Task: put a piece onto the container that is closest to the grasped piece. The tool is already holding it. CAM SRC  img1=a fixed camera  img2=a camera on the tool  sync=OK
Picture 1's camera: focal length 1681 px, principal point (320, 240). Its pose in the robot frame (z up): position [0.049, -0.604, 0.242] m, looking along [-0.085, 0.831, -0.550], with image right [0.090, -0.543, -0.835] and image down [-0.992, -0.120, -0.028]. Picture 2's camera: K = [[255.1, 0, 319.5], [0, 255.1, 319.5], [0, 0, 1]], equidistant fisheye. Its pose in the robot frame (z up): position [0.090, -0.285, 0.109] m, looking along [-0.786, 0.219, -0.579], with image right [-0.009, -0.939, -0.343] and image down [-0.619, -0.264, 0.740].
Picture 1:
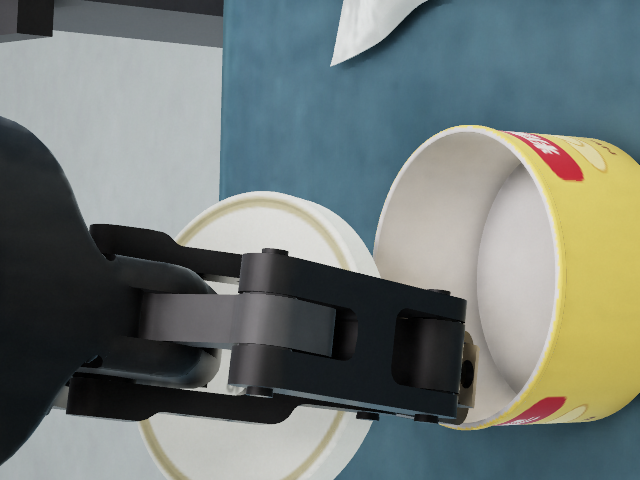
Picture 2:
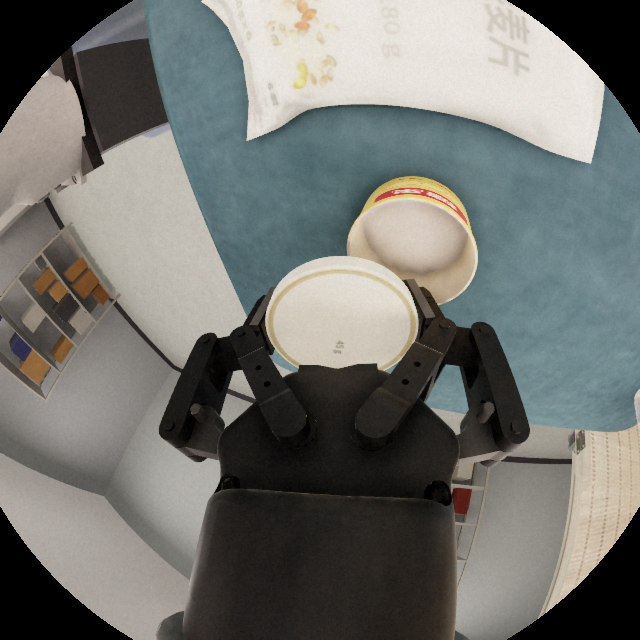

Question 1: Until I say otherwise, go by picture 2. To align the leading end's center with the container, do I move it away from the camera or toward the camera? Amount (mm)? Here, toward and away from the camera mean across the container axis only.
Toward, 23.7 mm

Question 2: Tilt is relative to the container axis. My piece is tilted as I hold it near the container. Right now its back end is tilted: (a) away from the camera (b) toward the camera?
b

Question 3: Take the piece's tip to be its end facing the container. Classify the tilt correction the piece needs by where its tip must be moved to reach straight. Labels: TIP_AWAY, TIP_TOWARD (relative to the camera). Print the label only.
TIP_TOWARD

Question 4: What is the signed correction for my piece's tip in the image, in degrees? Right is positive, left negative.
14°
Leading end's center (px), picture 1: (265, 352)
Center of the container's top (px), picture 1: (458, 277)
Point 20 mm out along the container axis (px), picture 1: (388, 275)
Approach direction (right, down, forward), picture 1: [0.83, 0.03, 0.55]
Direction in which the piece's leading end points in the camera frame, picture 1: [0.64, 0.17, 0.75]
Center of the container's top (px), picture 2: (411, 260)
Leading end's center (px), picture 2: (341, 322)
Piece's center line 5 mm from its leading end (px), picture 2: (341, 328)
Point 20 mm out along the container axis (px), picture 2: (407, 285)
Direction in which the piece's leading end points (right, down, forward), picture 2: [0.09, -0.66, 0.75]
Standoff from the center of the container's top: 34.5 mm
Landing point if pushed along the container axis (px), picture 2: (358, 279)
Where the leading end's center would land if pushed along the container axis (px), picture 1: (383, 351)

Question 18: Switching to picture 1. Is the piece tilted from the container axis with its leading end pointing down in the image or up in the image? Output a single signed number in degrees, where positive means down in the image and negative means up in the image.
8

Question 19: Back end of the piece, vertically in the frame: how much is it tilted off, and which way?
8°, up
